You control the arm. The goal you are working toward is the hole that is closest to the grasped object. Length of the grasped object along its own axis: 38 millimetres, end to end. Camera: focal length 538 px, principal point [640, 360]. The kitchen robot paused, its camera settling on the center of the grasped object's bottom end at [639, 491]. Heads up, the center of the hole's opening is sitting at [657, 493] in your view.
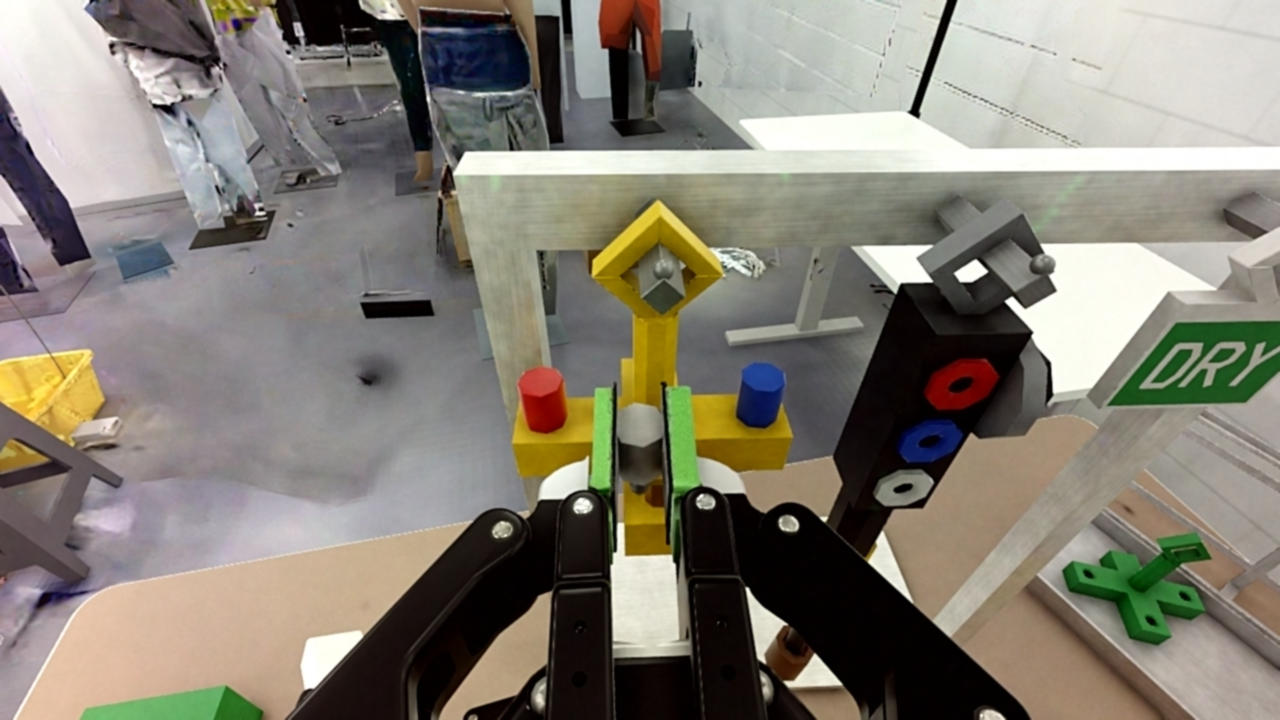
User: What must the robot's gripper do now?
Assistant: Tilt the grasped object's top 4° to the far side, pivoting on its leading end. Move the grasped object 6.3 mm right. Then slide it straight in.
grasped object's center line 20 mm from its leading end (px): [639, 458]
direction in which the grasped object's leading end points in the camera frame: [0.00, 0.70, 0.71]
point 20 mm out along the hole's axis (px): [659, 457]
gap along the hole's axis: 1.4 mm
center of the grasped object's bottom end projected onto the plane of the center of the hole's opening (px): [639, 493]
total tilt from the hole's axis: 4°
